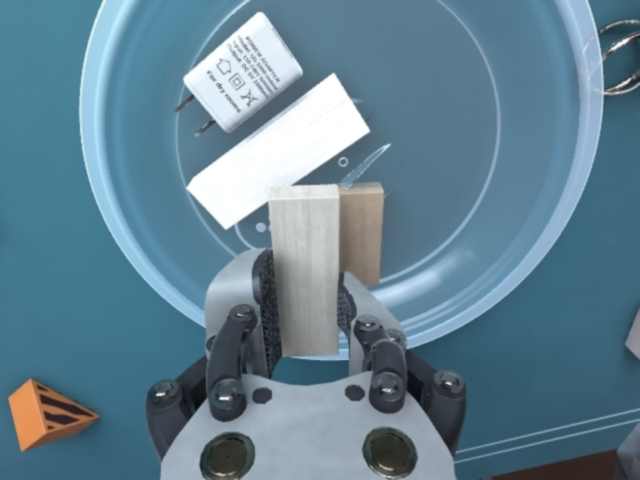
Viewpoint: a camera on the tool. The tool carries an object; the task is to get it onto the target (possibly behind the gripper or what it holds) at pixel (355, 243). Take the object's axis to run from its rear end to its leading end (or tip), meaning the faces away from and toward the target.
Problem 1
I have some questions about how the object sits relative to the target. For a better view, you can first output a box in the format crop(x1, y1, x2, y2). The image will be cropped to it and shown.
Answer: crop(240, 140, 480, 380)
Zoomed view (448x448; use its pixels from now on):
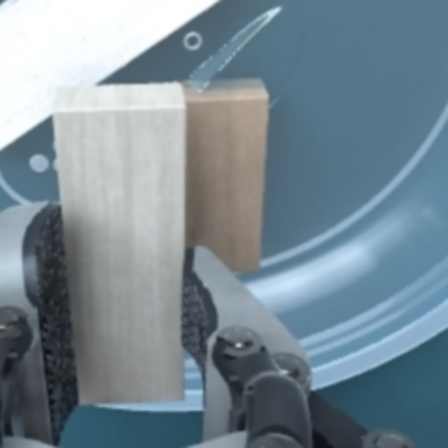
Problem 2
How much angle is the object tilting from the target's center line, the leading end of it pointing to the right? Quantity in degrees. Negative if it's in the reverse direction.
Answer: 0
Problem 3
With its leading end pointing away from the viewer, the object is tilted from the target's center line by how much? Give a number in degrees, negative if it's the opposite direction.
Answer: 1
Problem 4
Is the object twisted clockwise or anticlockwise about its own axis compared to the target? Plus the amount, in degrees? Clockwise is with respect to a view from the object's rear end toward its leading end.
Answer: 1° clockwise
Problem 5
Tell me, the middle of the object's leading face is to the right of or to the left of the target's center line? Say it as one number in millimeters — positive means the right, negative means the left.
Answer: -26.7
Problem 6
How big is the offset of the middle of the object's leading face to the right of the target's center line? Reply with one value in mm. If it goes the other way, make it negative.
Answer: -26.7
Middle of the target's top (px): (215, 193)
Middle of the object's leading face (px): (125, 241)
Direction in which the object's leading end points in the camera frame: [-0.03, -0.49, 0.87]
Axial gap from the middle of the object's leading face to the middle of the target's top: 21.2 mm
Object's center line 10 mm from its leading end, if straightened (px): (126, 263)
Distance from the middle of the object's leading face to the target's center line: 26.8 mm
